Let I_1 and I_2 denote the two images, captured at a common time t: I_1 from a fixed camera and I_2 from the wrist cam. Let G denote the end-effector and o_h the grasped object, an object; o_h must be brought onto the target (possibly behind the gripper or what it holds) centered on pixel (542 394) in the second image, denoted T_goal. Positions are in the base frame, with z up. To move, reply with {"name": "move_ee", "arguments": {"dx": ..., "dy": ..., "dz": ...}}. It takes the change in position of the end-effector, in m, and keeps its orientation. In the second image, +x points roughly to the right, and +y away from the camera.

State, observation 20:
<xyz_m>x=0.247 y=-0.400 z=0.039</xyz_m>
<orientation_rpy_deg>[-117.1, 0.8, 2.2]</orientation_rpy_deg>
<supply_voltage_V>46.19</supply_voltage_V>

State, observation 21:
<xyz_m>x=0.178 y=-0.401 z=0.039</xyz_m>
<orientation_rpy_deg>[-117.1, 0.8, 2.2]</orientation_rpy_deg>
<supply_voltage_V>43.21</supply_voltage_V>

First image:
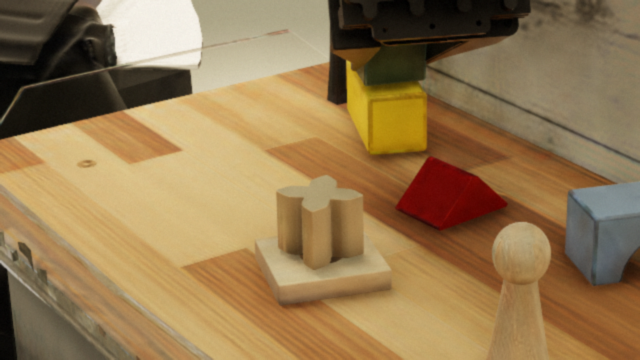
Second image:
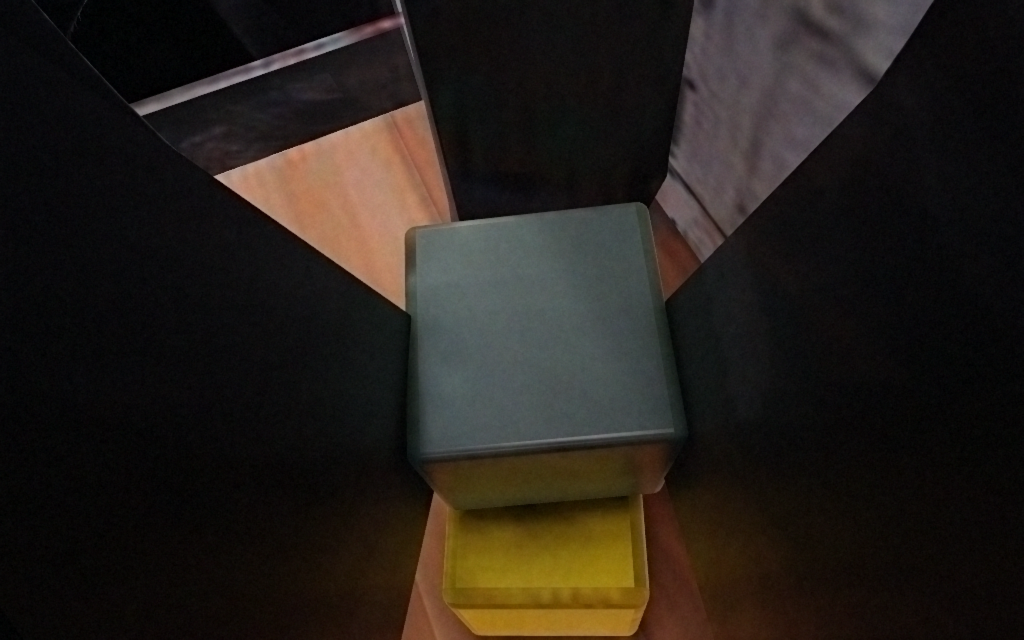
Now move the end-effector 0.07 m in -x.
{"name": "move_ee", "arguments": {"dx": -0.070, "dy": 0.000, "dz": 0.000}}
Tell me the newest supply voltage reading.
43.21 V
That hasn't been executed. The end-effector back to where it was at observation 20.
{"name": "move_ee", "arguments": {"dx": 0.069, "dy": 0.001, "dz": 0.000}}
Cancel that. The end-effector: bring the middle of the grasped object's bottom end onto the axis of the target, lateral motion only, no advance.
{"name": "move_ee", "arguments": {"dx": 0.000, "dy": 0.002, "dz": 0.000}}
